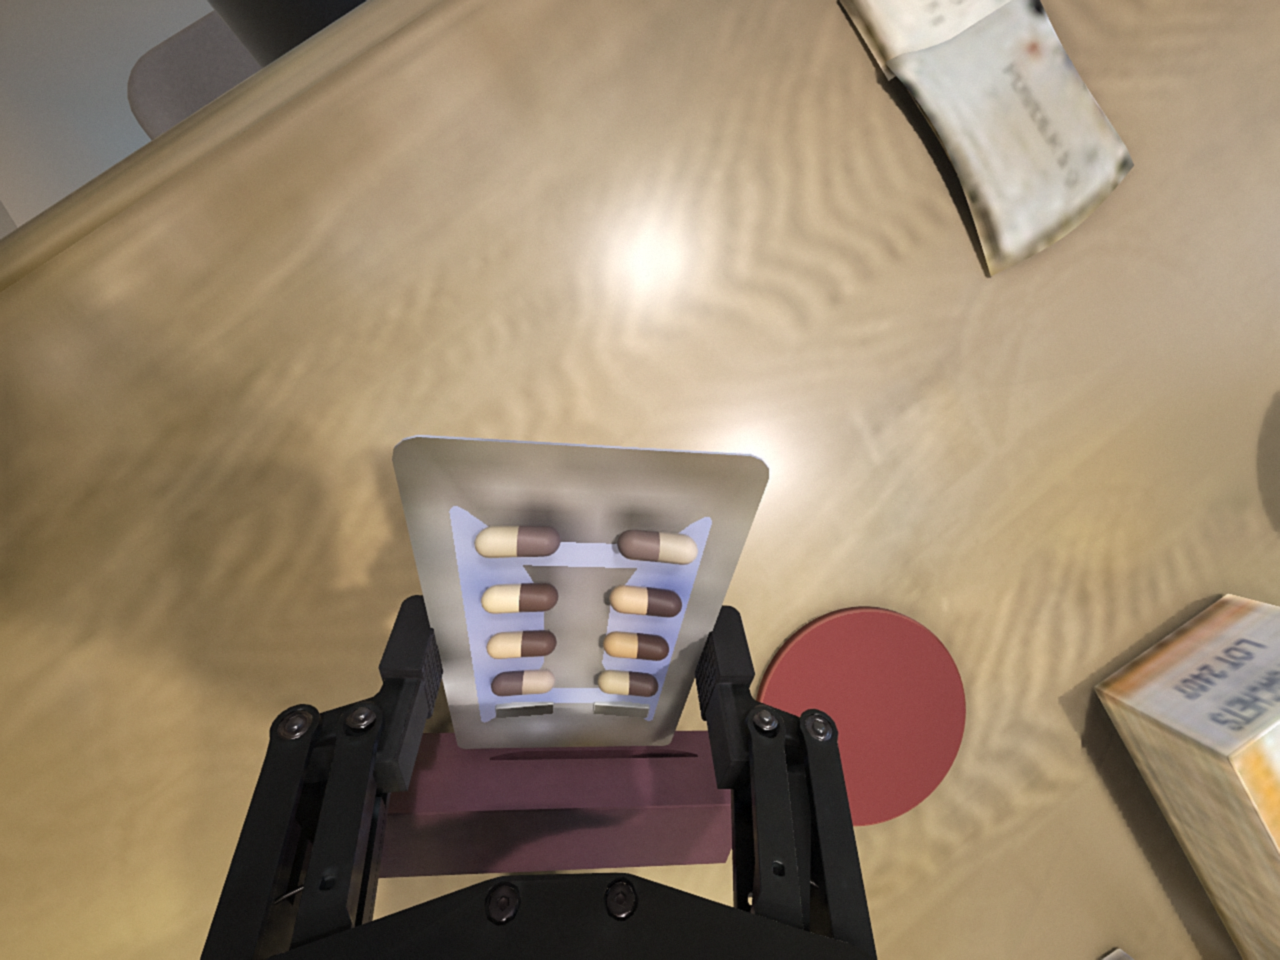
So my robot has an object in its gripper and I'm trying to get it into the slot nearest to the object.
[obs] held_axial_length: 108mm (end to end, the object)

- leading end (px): [566, 747]
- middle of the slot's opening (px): [596, 754]
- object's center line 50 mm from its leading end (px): [574, 652]
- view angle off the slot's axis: 32°
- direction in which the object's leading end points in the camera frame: [-0.12, 0.75, 0.65]
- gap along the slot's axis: 3.1 mm
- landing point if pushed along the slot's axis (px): [566, 753]
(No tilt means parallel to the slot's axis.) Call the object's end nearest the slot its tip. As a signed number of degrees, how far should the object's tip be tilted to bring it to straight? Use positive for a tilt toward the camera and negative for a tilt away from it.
+10°
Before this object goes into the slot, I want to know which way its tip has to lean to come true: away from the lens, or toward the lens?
Toward the lens
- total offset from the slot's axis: 8.6 mm
